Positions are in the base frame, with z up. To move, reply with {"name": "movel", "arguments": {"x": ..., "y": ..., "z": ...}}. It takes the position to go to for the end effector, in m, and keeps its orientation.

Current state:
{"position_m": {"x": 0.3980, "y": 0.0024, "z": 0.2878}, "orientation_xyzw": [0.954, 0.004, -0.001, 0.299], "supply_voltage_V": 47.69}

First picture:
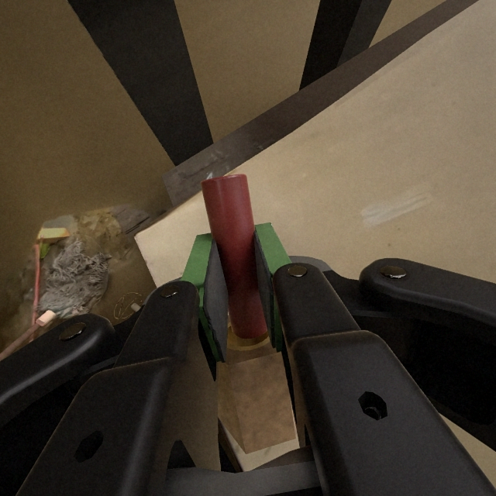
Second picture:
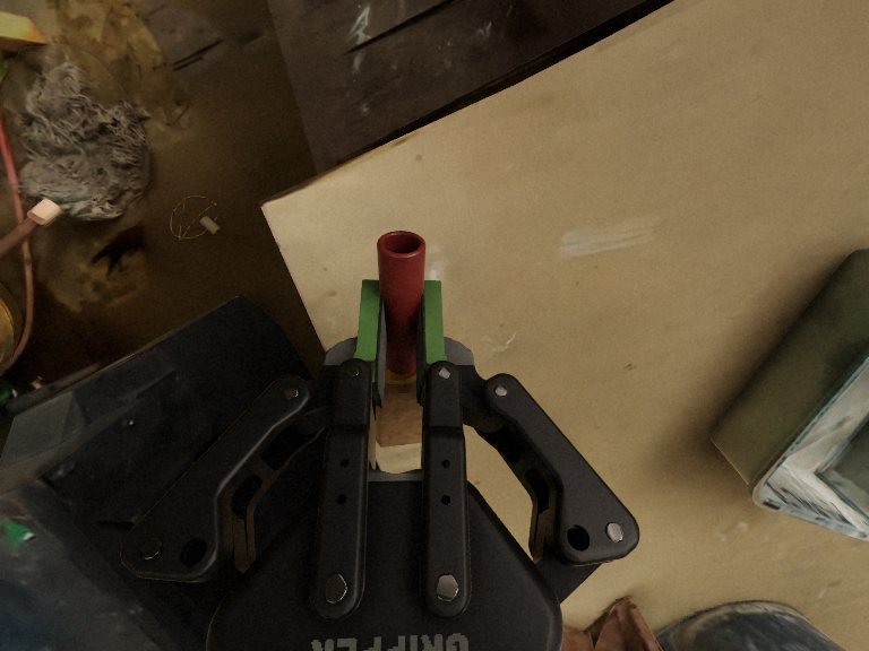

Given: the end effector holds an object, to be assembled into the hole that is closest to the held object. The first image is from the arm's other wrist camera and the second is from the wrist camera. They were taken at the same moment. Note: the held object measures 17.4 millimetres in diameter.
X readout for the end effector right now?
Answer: 0.3980 m

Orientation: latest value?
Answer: [0.954, 0.004, -0.001, 0.299]
